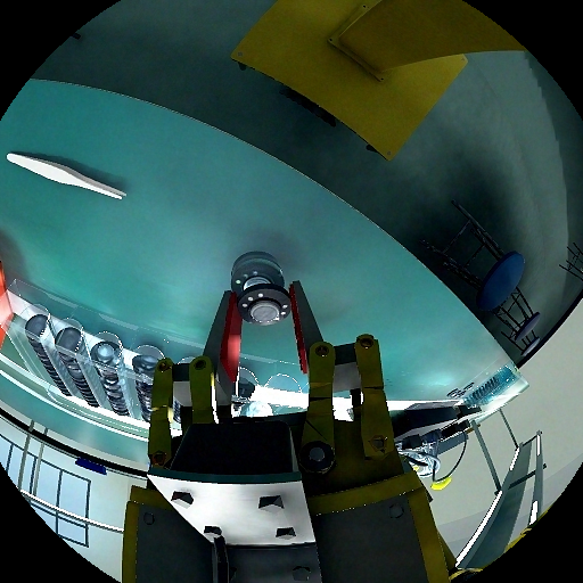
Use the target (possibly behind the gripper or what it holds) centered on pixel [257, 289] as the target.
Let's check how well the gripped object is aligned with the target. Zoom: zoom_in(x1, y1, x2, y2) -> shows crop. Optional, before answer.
zoom_in(210, 250, 330, 370)
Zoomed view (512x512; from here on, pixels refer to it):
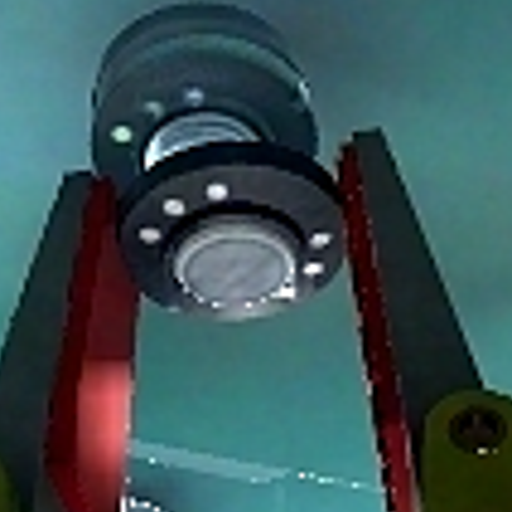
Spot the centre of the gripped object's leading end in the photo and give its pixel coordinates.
(232, 223)
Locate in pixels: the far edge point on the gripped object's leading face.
(235, 296)
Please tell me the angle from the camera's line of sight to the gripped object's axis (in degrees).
48°
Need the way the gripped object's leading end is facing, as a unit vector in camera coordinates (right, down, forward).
[-0.13, -0.70, 0.70]
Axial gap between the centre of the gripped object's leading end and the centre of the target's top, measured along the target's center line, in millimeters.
4 mm
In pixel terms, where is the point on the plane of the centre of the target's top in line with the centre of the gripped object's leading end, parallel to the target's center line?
(230, 205)
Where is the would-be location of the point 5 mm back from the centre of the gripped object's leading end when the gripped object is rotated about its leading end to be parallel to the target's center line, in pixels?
(233, 245)
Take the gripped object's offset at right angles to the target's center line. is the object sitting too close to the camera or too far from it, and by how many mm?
too far from the camera, 8 mm
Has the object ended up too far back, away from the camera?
Yes
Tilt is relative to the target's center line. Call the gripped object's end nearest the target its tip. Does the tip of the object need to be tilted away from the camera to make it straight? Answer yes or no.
yes
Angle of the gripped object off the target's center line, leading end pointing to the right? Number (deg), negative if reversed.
0
